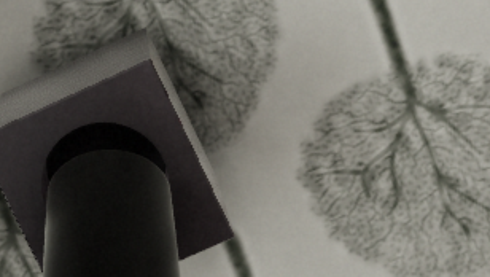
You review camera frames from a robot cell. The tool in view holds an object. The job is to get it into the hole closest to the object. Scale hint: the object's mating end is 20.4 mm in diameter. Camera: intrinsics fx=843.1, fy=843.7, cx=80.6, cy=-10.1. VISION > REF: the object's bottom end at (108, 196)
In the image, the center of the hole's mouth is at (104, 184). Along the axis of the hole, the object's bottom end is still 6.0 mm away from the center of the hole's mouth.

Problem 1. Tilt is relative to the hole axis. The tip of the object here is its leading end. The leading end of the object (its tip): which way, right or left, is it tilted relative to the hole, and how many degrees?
Left, 3°
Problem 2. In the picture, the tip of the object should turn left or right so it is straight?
right
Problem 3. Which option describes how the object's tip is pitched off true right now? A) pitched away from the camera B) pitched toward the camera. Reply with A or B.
B
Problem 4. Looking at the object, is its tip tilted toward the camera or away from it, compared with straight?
toward
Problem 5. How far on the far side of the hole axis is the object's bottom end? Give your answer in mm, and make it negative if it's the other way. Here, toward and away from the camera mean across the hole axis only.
0
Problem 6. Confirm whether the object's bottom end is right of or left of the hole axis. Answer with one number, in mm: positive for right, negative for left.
1
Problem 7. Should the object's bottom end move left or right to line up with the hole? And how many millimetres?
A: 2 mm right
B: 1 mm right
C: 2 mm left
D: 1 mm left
D
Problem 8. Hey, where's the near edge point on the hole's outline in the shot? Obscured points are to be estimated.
(108, 122)
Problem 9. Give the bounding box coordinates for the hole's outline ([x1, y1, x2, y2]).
[41, 122, 168, 245]
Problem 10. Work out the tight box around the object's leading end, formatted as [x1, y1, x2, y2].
[47, 148, 170, 240]
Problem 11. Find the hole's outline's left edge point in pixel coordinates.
(41, 180)
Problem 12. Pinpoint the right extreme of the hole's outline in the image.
(168, 188)
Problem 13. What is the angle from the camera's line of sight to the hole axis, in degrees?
20°
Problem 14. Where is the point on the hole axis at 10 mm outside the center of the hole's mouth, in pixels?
(103, 206)
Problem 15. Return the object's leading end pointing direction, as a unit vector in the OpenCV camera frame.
[0.01, -0.51, 0.86]
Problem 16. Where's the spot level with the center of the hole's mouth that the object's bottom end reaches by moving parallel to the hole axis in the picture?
(109, 183)
